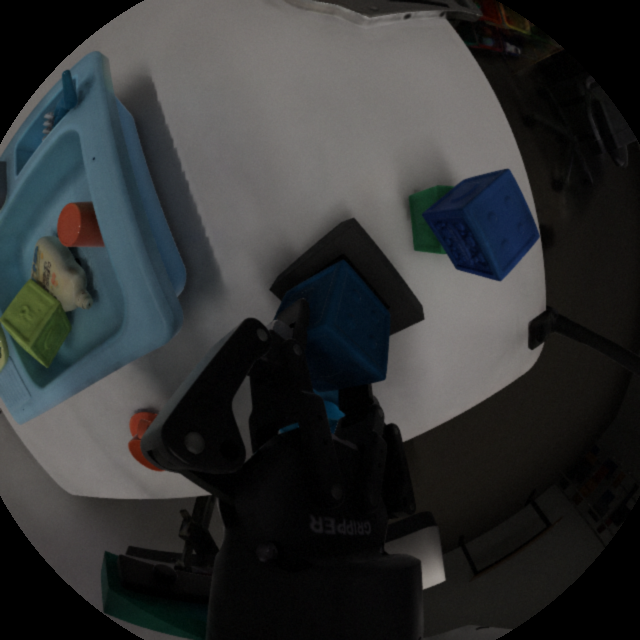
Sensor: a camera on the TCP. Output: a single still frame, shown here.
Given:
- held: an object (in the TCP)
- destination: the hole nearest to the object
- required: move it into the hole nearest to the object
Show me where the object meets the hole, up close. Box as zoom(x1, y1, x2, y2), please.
zoom(250, 190, 450, 390)
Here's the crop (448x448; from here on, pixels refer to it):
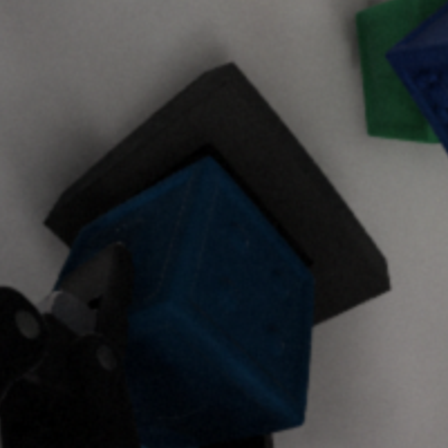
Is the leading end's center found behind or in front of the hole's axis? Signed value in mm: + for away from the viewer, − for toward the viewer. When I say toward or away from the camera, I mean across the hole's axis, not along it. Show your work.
Leading end at (197, 250), hole at (199, 245)
Gap along the axis ≈ 12.5 mm
Pushed straight in, it lands at (202, 228)
Its miss has a component of 17.4 px toward the viewer
Scale that way ≈ 2.4 px/mm
Offset = 17.4 / 2.4 = 7.2 mm
Answer: -7.2
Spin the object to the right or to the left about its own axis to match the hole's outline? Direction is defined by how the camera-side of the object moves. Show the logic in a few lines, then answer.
Across its leading end, its midline runs from (138, 191) to (247, 302)
Matched to the hole, that would run from (135, 193) to (250, 300)
So it's rolled about 3° to the right
Answer: Left
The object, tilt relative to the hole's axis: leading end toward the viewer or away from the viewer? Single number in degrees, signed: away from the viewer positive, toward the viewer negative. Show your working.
If it were straight, the object would be seen about 38° from end-on
It's seen about 46° from end-on
Its back end leans 46 - 38 = 8° away from the viewer, so its leading end points toward the viewer
Answer: -8
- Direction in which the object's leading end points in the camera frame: [0.22, -0.74, 0.63]
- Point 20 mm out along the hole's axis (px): (190, 282)
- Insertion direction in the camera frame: [0.21, -0.65, 0.73]
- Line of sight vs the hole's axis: 37°
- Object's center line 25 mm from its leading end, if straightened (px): (183, 303)
